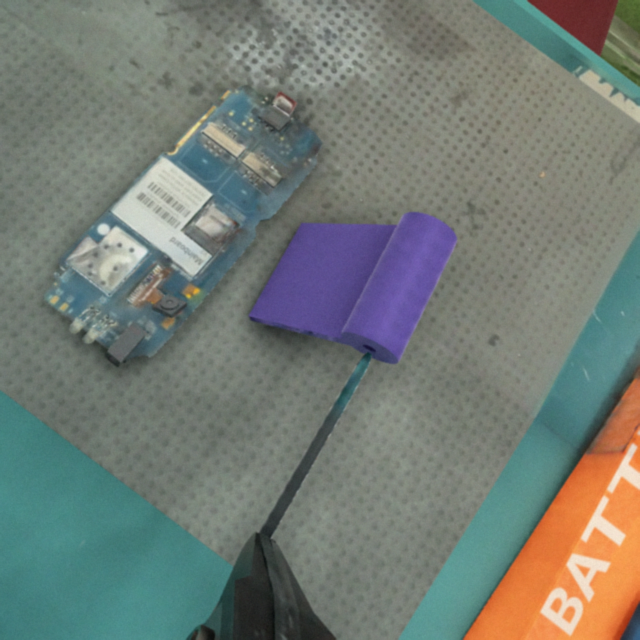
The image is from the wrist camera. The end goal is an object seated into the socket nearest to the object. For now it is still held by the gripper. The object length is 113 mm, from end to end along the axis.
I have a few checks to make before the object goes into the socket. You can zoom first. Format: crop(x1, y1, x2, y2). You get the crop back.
crop(280, 300, 420, 440)
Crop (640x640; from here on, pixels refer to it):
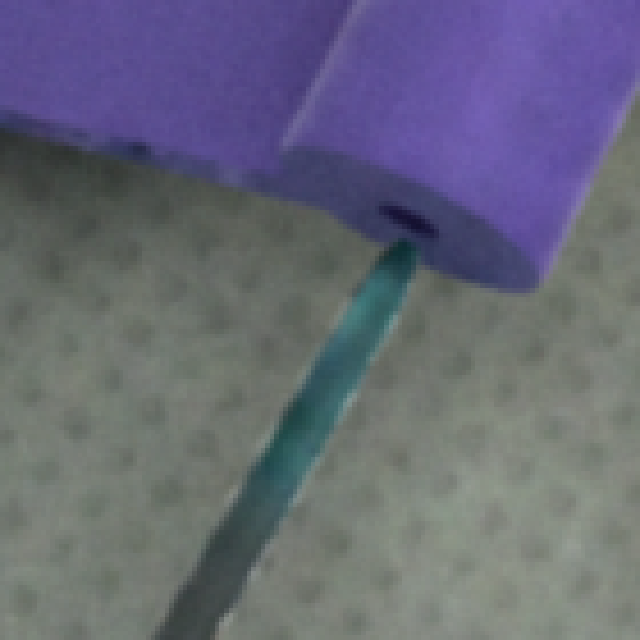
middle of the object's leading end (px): (408, 245)
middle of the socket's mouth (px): (408, 220)
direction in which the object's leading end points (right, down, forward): [0.50, -0.80, 0.33]
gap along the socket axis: 0.6 mm
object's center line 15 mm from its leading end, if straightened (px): (309, 442)
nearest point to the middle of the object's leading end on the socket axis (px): (404, 228)
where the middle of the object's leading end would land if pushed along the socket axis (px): (412, 238)
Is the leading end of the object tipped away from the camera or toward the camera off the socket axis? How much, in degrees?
5 degrees away
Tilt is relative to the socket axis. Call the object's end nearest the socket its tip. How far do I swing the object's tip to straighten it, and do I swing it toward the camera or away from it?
5°, toward the camera
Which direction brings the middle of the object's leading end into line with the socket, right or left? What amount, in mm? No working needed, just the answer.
0.7 mm left
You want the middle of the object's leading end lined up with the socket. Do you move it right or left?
left
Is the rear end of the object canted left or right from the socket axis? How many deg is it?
3 degrees left
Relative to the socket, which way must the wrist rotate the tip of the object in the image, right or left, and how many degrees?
Left, 3 degrees
